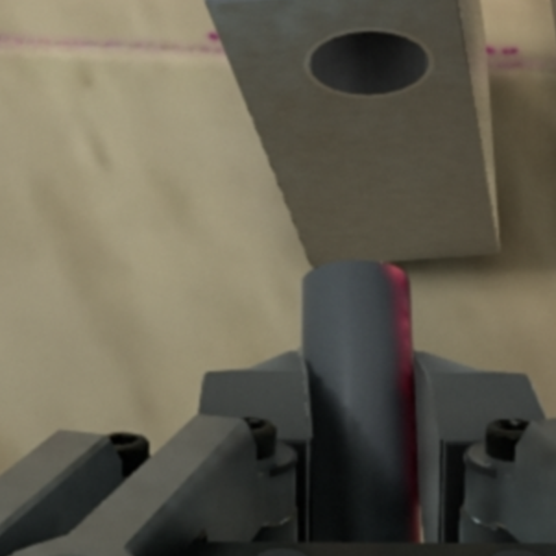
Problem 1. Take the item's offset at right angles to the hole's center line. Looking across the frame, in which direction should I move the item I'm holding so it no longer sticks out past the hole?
To the right.

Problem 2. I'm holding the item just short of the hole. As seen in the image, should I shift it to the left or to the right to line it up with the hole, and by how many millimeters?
To the right, 3 mm

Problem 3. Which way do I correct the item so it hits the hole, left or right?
right
